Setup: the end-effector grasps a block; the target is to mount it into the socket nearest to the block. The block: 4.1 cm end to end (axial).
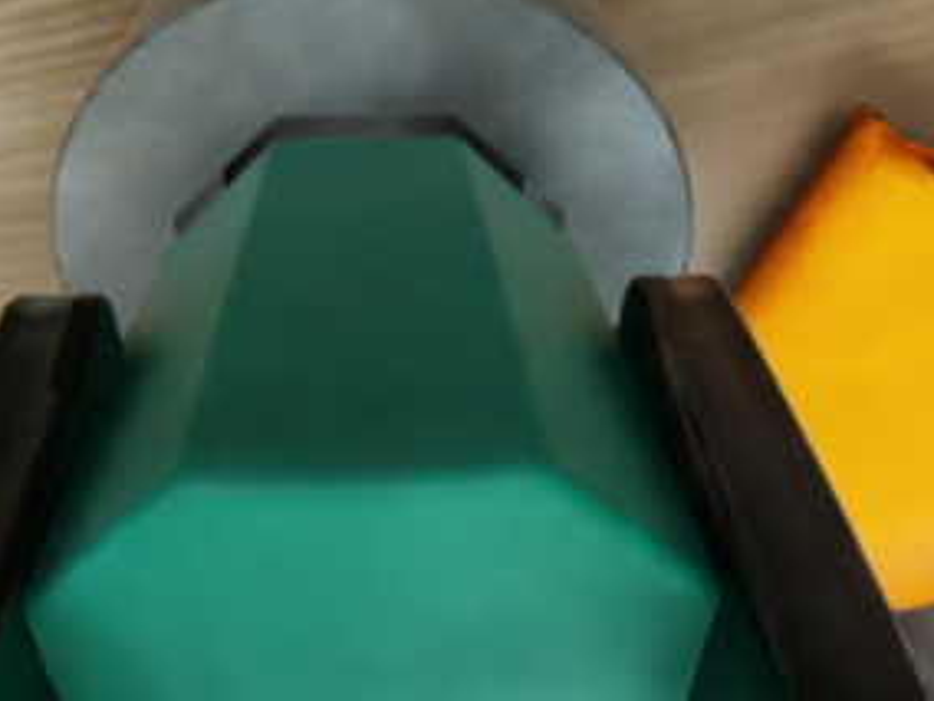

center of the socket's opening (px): [370, 280]
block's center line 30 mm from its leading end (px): [372, 578]
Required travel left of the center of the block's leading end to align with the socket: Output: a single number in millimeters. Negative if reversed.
0.2
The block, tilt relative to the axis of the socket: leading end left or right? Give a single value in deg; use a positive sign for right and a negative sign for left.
-1
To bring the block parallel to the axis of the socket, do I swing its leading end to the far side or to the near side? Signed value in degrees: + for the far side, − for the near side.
-10
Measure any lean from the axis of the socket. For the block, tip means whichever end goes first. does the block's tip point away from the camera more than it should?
yes
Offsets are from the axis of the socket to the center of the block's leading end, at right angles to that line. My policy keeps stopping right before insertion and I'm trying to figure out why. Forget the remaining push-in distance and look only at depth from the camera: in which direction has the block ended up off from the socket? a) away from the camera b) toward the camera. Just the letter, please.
b
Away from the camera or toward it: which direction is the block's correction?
Away from the camera.
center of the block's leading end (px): [370, 325]
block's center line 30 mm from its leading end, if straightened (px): [363, 622]
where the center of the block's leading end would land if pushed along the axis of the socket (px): [372, 268]
